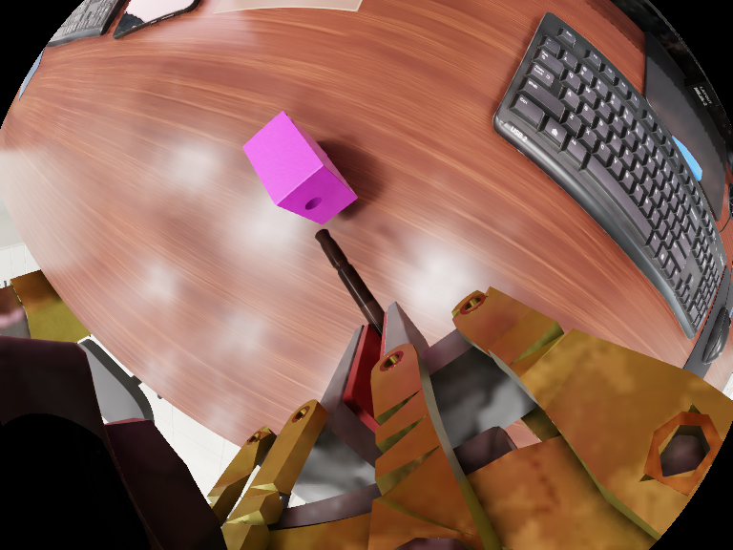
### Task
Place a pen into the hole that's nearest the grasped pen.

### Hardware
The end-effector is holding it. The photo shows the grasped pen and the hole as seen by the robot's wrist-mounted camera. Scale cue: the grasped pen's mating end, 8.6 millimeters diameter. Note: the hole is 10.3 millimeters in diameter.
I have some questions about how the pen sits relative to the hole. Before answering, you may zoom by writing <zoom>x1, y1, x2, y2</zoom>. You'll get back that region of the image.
<zoom>240, 160, 370, 290</zoom>
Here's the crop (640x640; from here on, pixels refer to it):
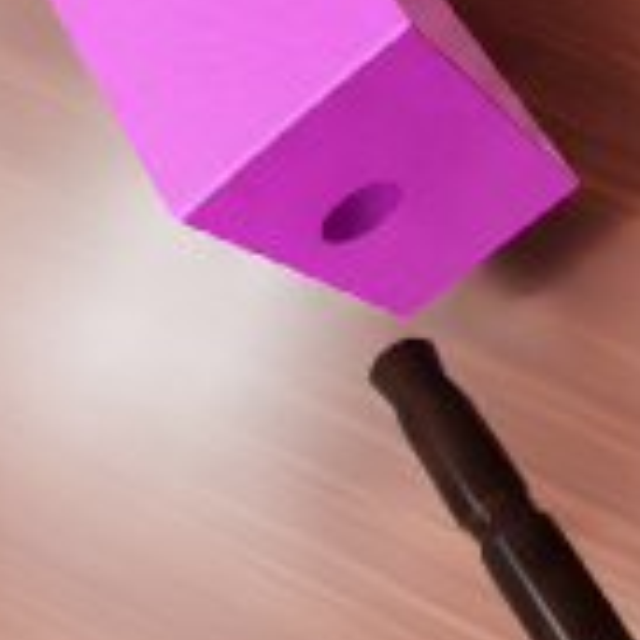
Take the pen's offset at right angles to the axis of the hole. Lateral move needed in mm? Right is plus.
5 mm
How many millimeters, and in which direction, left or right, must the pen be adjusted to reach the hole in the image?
5 mm, right
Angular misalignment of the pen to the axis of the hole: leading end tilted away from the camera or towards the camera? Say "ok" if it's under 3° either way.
away
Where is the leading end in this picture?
[398, 358]
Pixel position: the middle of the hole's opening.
[361, 212]
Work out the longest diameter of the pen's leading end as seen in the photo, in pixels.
78 px
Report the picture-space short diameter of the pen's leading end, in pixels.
37 px
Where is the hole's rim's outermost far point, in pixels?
[371, 230]
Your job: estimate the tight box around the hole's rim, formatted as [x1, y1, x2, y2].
[320, 180, 401, 243]
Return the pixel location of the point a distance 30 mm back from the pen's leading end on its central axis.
[548, 589]
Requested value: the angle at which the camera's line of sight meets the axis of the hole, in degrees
63.3°
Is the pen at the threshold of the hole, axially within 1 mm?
no
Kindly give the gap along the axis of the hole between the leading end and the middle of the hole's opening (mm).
17 mm
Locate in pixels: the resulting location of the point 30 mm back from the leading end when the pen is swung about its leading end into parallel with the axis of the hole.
[551, 598]
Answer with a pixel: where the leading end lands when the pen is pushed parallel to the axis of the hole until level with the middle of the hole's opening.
[322, 239]
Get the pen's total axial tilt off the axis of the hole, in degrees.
7.7°
